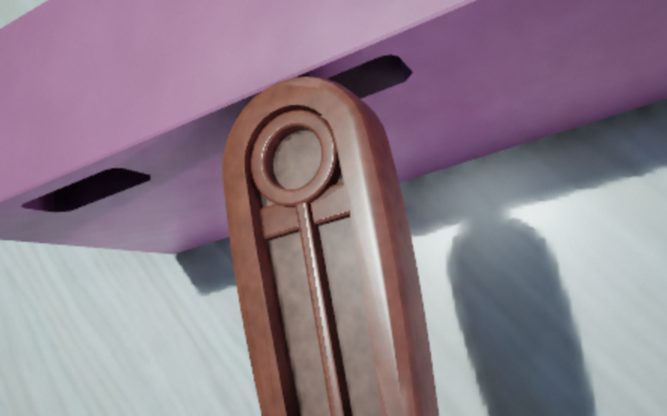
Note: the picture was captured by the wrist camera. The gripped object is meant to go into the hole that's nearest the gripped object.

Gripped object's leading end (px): (291, 87)
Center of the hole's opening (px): (329, 95)
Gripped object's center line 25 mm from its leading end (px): (315, 226)
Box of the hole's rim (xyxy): [248, 54, 413, 127]
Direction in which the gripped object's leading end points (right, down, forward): [-0.17, -0.94, 0.30]
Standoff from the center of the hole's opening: 0 mm
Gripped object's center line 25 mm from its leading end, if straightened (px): (318, 226)
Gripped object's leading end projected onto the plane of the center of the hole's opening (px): (290, 86)

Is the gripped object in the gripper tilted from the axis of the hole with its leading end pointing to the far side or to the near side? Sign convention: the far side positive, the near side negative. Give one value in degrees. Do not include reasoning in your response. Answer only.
+1

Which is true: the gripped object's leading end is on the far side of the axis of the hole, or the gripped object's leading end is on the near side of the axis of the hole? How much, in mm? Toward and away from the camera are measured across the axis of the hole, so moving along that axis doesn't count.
7 mm to the near side

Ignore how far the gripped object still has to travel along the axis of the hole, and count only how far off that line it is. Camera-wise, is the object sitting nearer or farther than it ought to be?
nearer

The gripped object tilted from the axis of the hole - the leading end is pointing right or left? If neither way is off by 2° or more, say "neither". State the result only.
neither

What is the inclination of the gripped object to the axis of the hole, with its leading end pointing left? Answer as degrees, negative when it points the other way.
-1
